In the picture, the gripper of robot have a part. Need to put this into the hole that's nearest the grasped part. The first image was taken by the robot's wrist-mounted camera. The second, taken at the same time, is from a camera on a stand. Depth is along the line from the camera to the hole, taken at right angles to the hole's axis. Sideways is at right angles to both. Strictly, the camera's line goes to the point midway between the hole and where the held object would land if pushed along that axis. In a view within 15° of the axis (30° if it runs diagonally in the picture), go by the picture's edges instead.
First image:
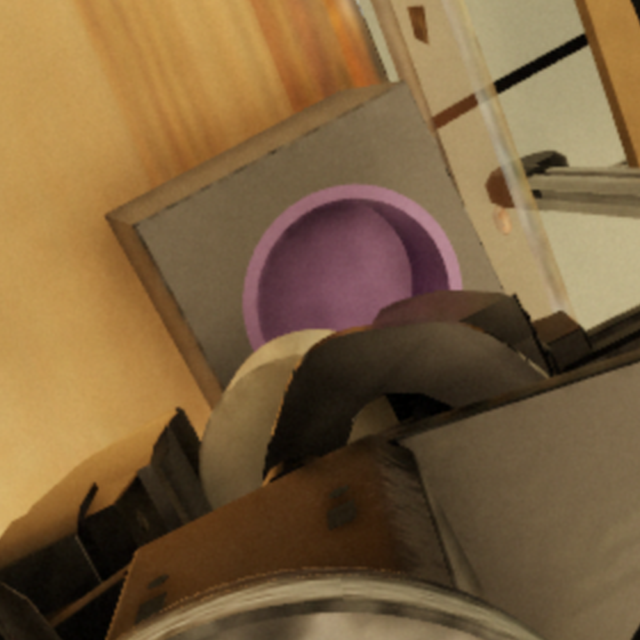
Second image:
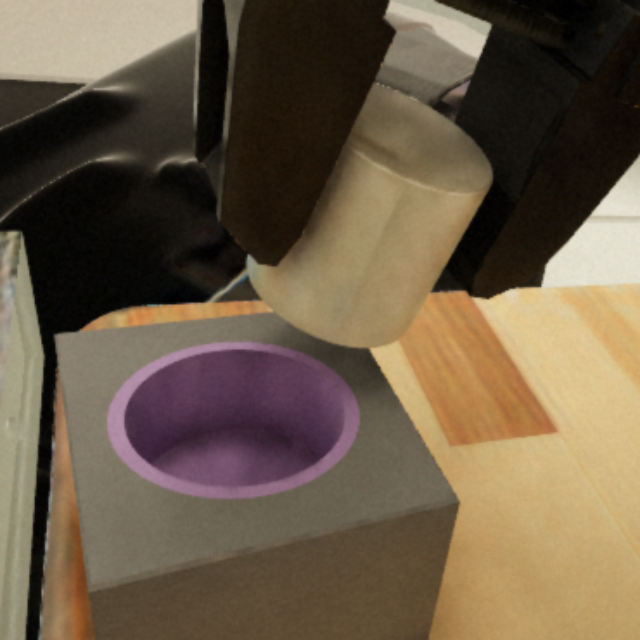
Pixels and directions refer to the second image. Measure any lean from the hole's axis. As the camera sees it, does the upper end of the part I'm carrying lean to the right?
Yes
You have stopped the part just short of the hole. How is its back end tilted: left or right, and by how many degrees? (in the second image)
Right, 16°
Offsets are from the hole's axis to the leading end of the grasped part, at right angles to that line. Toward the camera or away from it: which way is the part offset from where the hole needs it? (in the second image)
Away
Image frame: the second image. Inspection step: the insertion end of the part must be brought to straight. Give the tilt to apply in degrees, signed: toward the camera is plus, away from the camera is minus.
5°
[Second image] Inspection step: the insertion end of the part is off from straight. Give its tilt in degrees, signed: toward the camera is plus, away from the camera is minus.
-5°
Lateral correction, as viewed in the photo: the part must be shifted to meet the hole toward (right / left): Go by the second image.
Left
